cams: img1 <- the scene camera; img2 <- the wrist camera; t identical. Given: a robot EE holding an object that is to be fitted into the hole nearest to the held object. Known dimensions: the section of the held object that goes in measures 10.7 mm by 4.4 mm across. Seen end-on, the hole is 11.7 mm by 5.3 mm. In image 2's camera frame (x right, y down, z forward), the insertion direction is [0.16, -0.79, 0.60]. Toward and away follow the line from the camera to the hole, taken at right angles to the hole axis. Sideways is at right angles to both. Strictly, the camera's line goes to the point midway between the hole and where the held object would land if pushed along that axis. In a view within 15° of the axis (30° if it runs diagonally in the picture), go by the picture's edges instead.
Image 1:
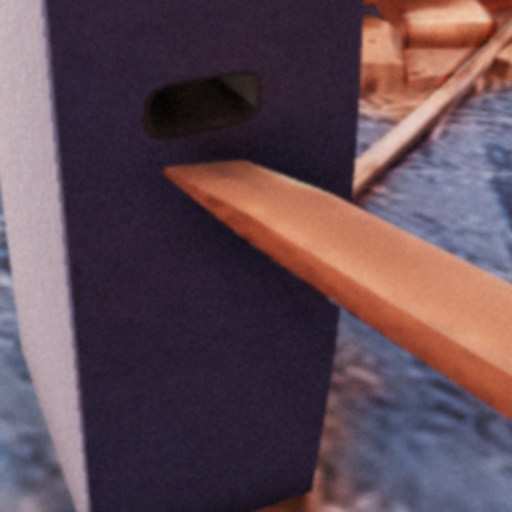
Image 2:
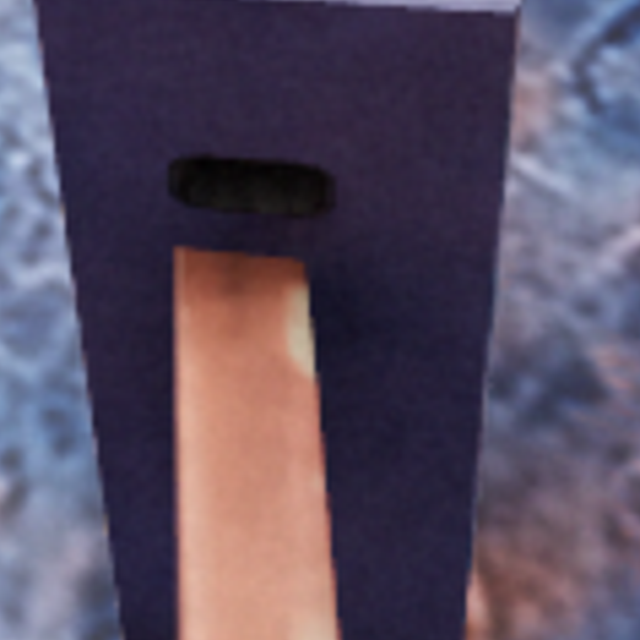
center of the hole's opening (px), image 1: (204, 105)
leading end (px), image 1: (205, 166)
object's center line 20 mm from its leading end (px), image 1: (333, 246)
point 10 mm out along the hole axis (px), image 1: (247, 145)
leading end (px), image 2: (239, 257)
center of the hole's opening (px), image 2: (250, 186)
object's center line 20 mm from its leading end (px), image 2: (246, 449)
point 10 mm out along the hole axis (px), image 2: (231, 282)
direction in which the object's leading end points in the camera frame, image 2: [-0.01, -0.76, 0.65]
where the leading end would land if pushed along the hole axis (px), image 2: (243, 238)
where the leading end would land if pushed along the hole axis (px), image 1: (198, 158)
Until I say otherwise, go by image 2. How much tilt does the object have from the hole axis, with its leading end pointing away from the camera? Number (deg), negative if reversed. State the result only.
+5
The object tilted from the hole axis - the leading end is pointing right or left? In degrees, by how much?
9° left
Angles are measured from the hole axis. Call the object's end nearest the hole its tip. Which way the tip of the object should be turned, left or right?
It should be turned to the right.
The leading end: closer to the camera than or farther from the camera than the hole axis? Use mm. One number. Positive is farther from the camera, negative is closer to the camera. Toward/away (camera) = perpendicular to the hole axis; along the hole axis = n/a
+6.0
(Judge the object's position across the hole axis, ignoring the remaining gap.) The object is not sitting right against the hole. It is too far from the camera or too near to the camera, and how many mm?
Too far from the camera, by 6.0 mm.
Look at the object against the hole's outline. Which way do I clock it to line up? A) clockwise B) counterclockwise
B
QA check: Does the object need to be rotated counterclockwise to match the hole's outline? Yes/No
Yes
